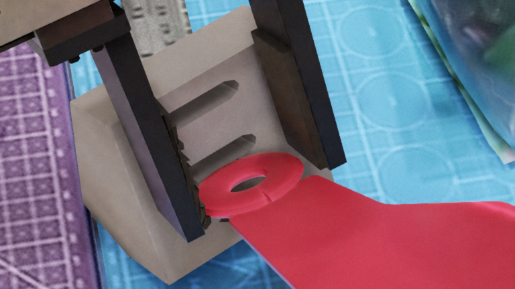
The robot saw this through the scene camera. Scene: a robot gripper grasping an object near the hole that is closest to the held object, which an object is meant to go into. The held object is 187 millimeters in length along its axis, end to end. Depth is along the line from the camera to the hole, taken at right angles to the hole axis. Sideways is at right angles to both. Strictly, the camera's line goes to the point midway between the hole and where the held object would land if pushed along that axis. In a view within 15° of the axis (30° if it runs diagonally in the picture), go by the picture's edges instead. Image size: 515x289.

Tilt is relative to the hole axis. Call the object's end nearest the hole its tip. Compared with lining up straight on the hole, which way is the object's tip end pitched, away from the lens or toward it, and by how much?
Away from the lens, 4°
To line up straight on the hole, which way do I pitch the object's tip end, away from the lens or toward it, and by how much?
Toward the lens, 4°
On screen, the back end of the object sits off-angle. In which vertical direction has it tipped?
Up
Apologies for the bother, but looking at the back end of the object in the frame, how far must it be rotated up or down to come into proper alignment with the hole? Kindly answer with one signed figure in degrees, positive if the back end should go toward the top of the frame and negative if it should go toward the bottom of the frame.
-3°
